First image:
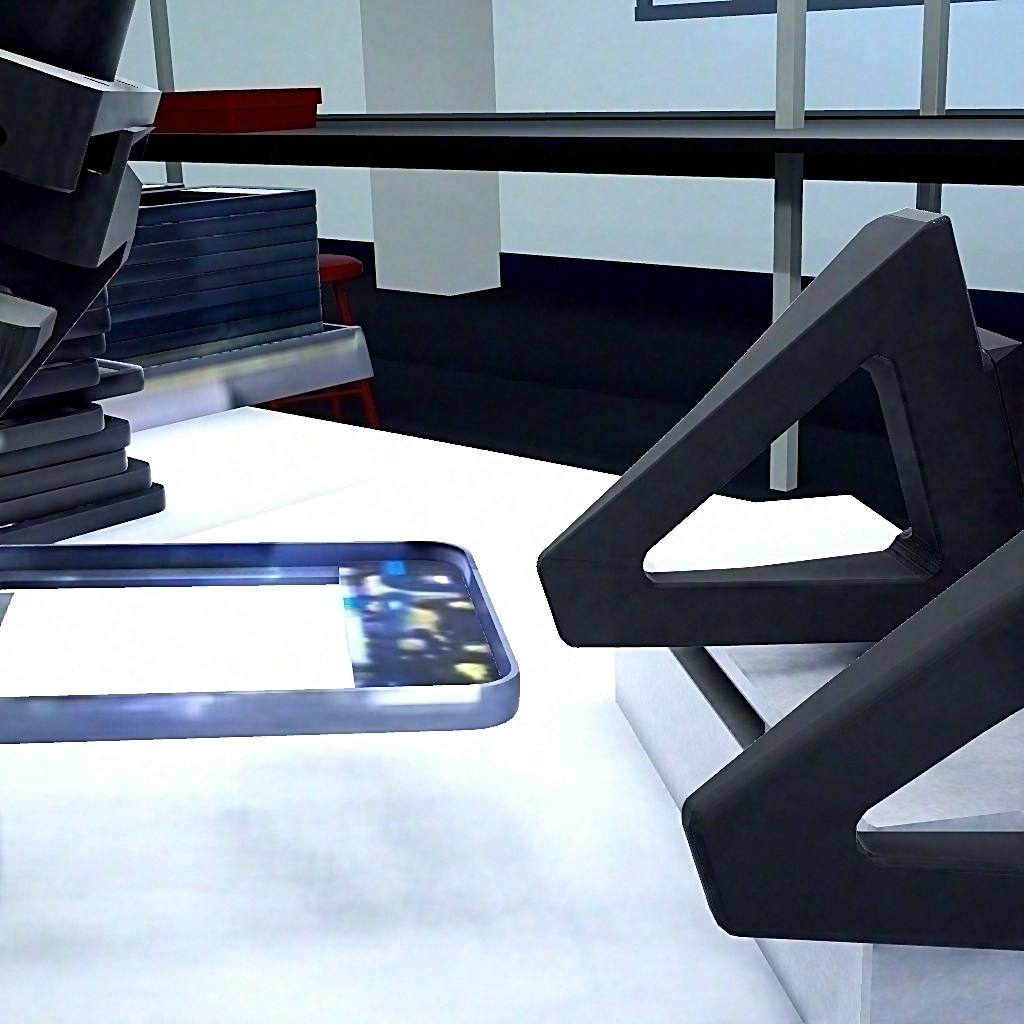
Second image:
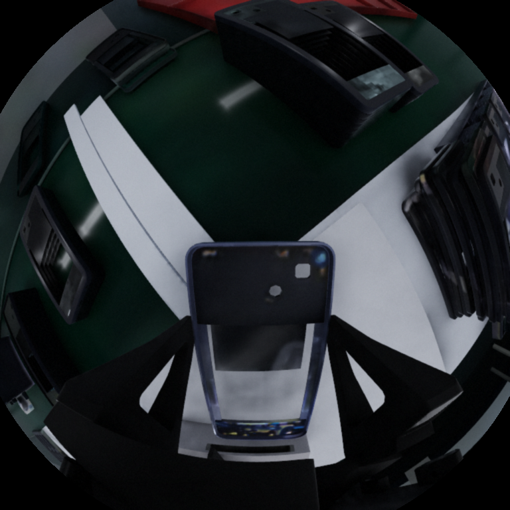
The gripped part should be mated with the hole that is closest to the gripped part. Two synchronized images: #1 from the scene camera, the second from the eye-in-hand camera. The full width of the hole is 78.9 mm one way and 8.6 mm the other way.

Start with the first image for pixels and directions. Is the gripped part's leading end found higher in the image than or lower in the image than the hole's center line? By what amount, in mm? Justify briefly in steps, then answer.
Leading end at [493, 621], hole at [690, 653]
Gap along the axis ≈ 32.3 mm
Pushed straight in, it lands at [672, 605]
Its miss has a component of 49.7 px toward the top of the picture
Scale that way ≈ 5.74 px/mm
Offset = 49.7 / 5.74 = 8.7 mm
Answer: higher, 8.7 mm

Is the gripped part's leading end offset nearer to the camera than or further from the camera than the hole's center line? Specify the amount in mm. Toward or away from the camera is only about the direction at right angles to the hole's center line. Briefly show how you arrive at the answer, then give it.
The first image: leading end at [493, 621], hole at [690, 653]
The second image: leading end at [260, 437], hole at [249, 449]
Let g be the gap along the axis, d the offset away from the first image's camera, and s the offset downward in the first image
s ≈ -8.7 mm
In the first image it looks 33.4 mm out along the axis: 0.97 g + 0.26 d = 33.4
In the second image it looks 10.4 mm across the axis (right is positive): 0.97 d - 0.26 s = 10.4
Solving: g = 32.2 mm, d = 8.4 mm
Answer: further, 8.4 mm

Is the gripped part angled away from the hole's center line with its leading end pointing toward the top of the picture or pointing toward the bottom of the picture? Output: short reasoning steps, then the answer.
Leading end at [493, 621]
50 mm back along its center line: [202, 628]
If it were straight, that would be at [203, 648]
The difference has a component of 19.9 px toward the top of the picture
At about 5.9 px/mm, that's 19.9 / 5.9 = 3.4 mm
Its rear end leans asin(3.4 / 50) = 4° that way, so its leading end points toward the bottom of the picture
Answer: down

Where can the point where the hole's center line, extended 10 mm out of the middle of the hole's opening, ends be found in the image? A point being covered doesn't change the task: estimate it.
[633, 658]

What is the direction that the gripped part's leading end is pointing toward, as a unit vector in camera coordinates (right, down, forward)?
[0.99, -0.01, 0.15]

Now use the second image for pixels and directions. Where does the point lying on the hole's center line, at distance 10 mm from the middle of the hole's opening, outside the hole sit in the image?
[249, 445]

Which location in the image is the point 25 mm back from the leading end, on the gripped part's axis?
[260, 423]

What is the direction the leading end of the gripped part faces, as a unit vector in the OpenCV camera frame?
[0.01, 0.99, 0.13]

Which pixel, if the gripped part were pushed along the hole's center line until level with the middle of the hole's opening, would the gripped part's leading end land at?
[261, 453]
